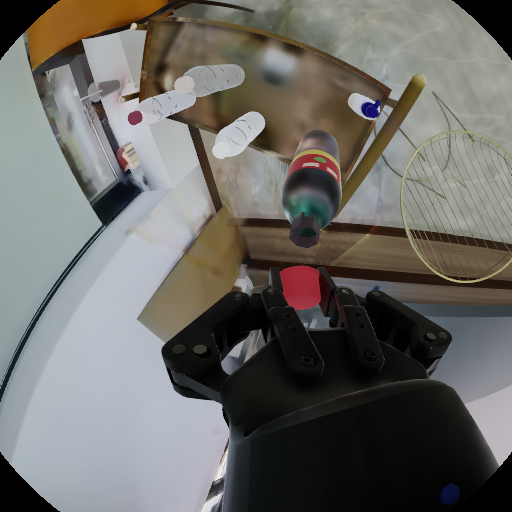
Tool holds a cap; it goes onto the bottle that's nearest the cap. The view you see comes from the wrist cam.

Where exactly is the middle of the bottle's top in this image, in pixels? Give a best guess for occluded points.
(303, 237)
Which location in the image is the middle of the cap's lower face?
(298, 277)
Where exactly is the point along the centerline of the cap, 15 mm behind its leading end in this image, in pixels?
(299, 295)
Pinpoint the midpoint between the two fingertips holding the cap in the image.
(296, 278)
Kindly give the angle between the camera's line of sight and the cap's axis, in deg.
60.9
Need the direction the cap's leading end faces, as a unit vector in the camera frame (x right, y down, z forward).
[0.03, -0.82, 0.57]
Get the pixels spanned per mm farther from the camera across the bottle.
0.9
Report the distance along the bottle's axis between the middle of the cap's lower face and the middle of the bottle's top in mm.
33.7 mm
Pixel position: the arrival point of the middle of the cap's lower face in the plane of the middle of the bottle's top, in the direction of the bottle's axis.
(304, 245)
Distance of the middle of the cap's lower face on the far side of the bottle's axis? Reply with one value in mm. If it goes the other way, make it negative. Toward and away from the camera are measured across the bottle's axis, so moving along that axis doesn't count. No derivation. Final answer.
10.0
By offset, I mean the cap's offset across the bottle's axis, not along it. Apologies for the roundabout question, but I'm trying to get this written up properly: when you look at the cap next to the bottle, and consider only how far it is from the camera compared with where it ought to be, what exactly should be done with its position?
Move it closer to the camera
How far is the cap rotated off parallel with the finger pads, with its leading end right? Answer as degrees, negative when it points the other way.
-0.1
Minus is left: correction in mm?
-1.4 mm
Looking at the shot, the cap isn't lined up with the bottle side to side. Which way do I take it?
Left
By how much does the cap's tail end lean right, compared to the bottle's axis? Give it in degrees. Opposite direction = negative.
13.8
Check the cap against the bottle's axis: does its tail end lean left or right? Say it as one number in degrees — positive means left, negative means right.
-13.8
